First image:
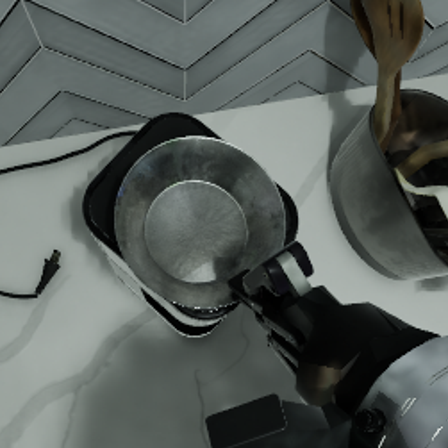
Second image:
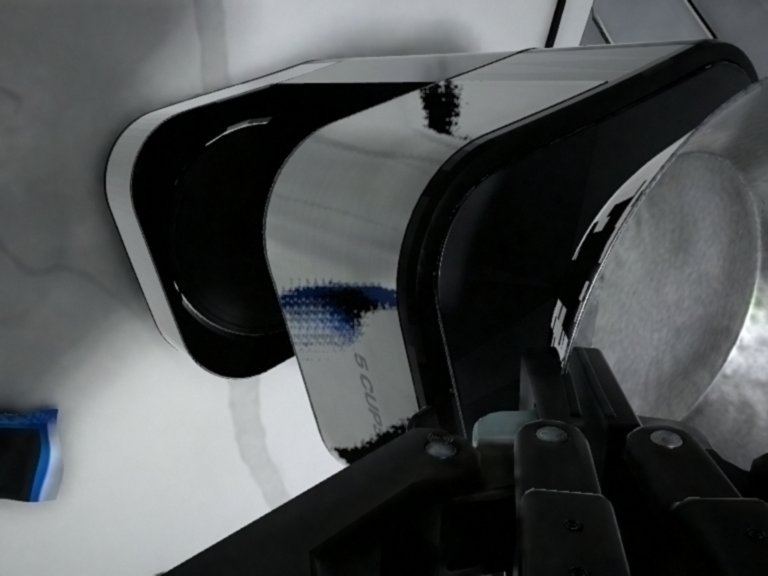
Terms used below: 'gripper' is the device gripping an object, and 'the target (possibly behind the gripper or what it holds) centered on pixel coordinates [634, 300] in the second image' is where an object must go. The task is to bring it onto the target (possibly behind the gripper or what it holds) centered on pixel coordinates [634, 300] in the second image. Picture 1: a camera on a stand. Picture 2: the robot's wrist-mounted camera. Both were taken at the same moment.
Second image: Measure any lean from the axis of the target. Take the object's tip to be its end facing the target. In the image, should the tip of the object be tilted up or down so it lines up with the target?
down
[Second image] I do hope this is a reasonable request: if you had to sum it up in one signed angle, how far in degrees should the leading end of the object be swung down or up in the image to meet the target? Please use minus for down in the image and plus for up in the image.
-6°
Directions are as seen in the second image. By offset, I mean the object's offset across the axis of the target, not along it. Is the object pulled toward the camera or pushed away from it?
pulled
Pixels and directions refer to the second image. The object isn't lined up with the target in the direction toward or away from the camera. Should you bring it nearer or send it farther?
Farther
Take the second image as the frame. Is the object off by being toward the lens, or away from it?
Toward the lens, 21.1 mm.
